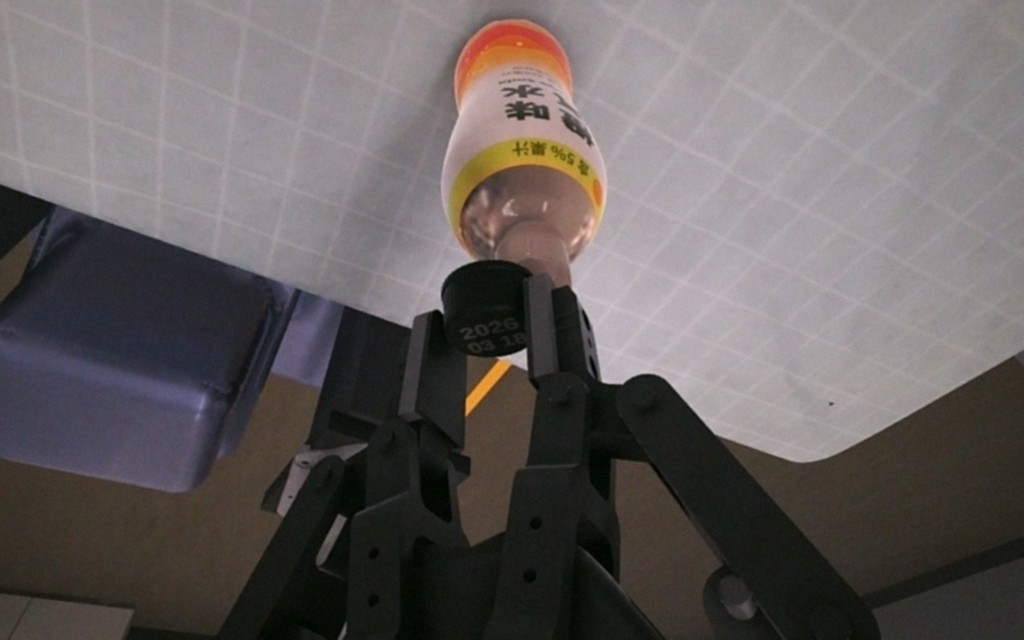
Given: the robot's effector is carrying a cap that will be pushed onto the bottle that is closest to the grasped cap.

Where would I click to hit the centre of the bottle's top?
(533, 288)
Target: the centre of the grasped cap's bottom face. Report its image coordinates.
(490, 290)
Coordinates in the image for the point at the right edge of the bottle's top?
(572, 285)
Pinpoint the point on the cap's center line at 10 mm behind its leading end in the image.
(491, 317)
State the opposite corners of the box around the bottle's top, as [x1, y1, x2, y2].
[496, 257, 571, 315]
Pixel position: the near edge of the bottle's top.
(533, 257)
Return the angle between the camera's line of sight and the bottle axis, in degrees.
41.0
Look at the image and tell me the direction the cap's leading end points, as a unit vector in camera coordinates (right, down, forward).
[-0.08, -0.82, 0.56]
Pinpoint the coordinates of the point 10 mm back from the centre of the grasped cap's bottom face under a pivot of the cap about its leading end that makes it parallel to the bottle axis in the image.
(490, 312)
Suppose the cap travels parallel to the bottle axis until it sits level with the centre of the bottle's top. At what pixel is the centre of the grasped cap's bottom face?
(490, 279)
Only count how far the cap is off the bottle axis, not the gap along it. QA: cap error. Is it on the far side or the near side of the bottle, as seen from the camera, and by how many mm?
Near side, 4.8 mm
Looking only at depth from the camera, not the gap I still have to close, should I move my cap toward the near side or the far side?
Toward the far side.
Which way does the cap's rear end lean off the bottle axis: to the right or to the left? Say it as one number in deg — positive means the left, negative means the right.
-1.9
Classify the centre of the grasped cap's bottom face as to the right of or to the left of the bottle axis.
Left
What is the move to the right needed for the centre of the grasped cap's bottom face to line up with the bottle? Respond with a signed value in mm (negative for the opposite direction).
14.0
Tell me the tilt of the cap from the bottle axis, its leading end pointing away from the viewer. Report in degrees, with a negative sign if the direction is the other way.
-11.7
